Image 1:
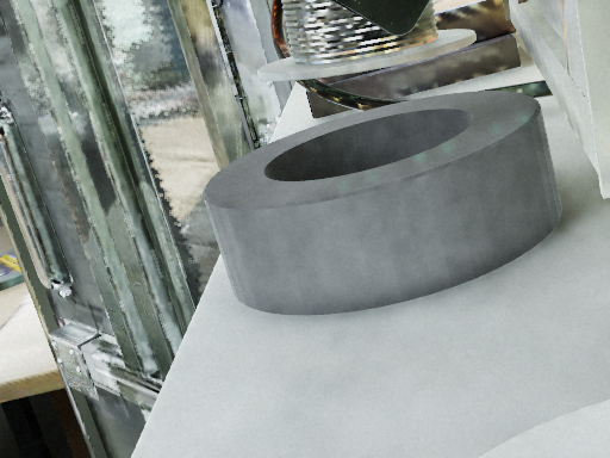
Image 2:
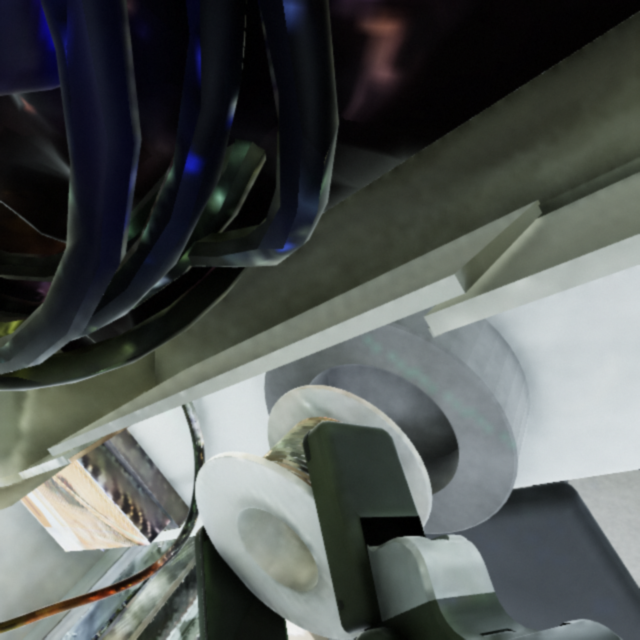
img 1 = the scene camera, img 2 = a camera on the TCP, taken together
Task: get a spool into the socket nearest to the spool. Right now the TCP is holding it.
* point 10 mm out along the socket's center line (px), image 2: x=362, y=456
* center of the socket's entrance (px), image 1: x=367, y=143
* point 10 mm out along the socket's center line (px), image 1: x=356, y=103
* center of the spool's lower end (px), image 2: x=344, y=465

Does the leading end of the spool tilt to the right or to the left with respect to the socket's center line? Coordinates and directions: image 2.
right

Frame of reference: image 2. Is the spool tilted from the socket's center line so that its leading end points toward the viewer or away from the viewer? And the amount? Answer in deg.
0°
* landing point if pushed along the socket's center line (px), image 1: x=387, y=140
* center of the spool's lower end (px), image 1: x=366, y=58
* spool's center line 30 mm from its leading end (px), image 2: x=278, y=546

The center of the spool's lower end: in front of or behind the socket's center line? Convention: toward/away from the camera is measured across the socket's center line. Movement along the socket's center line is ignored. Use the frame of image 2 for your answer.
in front

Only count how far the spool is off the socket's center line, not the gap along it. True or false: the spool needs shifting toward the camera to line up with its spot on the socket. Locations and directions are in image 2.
False
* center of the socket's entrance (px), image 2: x=375, y=435
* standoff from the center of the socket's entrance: 20.1 mm
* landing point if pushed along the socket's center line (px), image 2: x=372, y=420

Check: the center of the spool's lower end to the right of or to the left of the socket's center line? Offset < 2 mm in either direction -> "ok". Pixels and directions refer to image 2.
left

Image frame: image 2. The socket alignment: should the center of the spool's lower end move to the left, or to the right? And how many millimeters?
right, 3.1 mm

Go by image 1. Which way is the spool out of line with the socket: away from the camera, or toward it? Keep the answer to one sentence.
It is out of line toward the camera.

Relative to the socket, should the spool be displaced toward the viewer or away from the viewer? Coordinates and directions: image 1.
Away from the viewer
